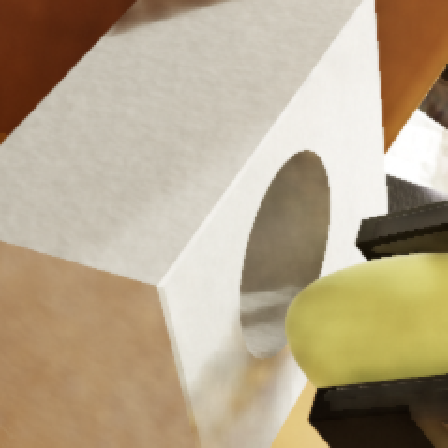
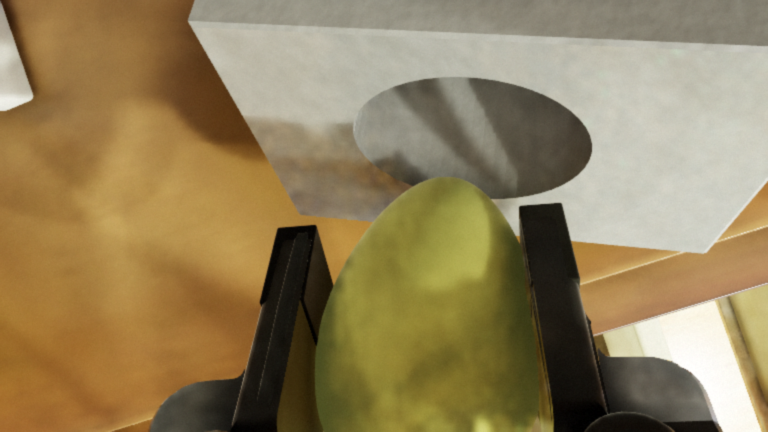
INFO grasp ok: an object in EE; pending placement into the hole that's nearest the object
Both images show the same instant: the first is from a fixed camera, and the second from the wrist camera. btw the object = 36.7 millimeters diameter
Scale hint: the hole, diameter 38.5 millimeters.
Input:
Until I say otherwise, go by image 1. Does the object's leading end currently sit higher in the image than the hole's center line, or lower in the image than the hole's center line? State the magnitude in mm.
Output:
10.7 mm lower
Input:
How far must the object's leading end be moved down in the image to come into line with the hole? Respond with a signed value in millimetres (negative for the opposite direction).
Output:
-10.7
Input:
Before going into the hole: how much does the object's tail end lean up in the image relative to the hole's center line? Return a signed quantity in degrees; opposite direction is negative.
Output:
0
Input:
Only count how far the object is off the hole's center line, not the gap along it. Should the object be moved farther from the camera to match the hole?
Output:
No
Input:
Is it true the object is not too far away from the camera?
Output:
No
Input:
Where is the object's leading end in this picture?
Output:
(288, 315)
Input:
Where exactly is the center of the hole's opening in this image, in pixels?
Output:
(288, 255)
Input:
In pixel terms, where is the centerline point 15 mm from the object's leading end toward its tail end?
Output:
(369, 338)
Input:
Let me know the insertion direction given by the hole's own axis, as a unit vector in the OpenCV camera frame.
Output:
[-0.77, -0.18, 0.61]
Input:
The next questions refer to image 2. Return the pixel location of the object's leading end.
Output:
(451, 181)
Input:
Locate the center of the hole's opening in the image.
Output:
(469, 147)
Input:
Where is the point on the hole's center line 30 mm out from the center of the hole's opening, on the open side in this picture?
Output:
(447, 325)
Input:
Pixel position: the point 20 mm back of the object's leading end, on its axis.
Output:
(438, 286)
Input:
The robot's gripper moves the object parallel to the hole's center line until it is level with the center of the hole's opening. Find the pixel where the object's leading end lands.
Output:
(451, 180)
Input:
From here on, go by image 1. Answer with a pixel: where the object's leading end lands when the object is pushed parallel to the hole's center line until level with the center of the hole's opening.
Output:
(287, 315)
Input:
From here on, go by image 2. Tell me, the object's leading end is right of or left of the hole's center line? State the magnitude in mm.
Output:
2.3 mm left
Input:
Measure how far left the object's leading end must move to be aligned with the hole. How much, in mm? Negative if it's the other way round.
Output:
-2.3
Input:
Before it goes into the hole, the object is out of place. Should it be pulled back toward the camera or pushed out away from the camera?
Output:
Pulled back
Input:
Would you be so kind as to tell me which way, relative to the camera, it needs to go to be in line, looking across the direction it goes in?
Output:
Toward the camera
